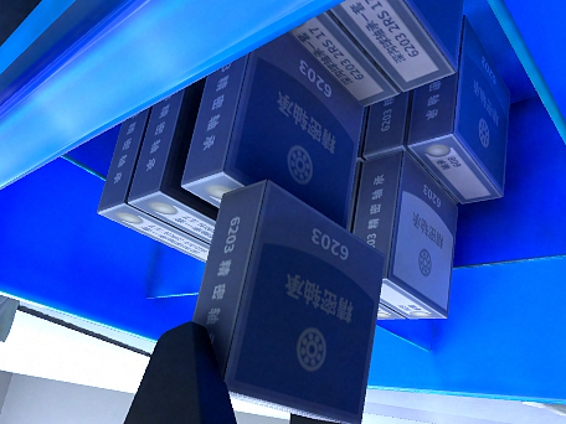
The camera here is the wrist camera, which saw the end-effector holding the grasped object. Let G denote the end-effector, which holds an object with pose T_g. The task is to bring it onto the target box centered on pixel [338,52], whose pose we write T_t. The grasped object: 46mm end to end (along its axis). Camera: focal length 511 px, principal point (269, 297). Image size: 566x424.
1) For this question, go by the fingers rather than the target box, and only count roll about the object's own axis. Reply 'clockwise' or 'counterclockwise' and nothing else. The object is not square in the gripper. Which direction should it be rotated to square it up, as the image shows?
clockwise
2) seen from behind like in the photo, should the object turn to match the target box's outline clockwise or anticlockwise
clockwise
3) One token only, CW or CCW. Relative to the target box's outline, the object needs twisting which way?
CW
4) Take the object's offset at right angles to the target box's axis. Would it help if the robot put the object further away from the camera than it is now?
No
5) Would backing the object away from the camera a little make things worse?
Yes
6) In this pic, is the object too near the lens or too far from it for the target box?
Too far
